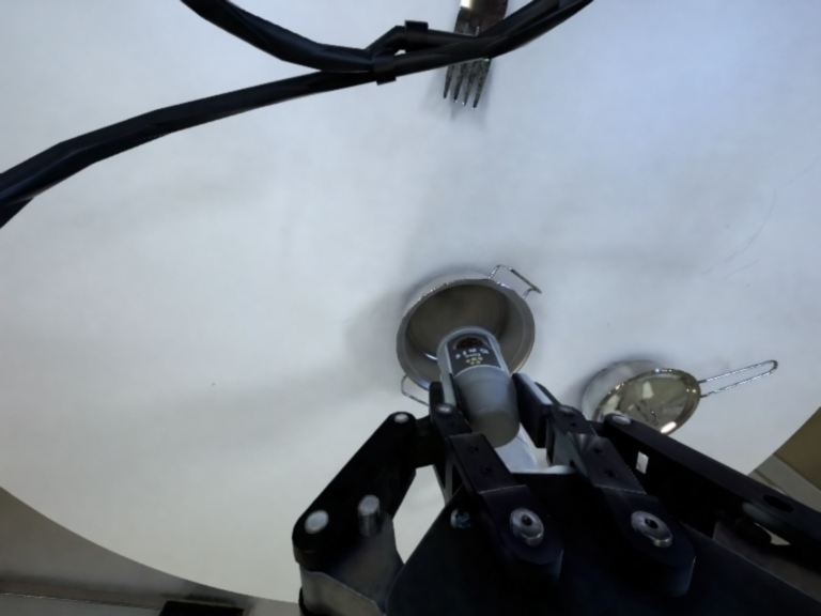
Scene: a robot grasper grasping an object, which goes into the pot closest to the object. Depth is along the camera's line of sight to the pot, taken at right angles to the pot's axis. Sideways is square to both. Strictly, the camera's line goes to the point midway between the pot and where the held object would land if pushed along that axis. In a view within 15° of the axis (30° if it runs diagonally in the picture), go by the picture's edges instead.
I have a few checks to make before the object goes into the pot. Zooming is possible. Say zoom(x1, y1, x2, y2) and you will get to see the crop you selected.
zoom(300, 240, 540, 480)
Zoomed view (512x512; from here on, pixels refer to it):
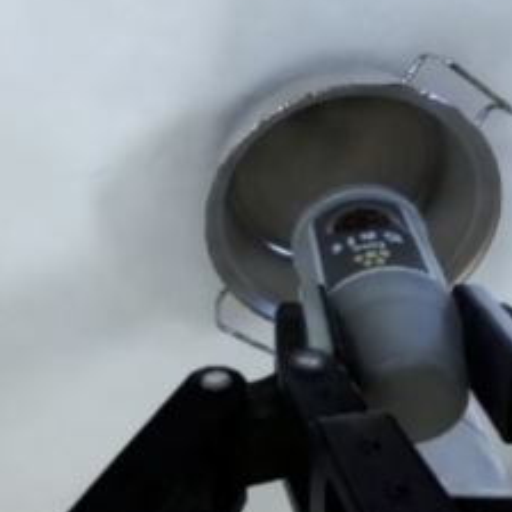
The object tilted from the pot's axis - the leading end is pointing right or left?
Right
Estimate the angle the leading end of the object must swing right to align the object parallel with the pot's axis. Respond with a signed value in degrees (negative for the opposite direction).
-2
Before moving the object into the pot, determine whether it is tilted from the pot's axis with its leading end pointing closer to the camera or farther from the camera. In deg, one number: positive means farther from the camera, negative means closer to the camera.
5
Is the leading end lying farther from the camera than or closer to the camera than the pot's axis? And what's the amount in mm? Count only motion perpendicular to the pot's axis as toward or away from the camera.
Farther, 4.9 mm
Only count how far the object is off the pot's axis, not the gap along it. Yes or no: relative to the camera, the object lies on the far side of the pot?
Yes
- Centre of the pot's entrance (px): (353, 223)
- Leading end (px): (357, 241)
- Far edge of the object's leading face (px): (378, 292)
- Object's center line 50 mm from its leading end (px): (390, 342)
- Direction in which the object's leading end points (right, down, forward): [0.02, -0.38, 0.93]
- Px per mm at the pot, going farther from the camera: 2.4
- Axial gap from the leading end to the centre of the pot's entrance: 3.6 mm
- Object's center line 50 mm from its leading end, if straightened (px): (402, 351)
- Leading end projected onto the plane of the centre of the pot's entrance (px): (354, 235)
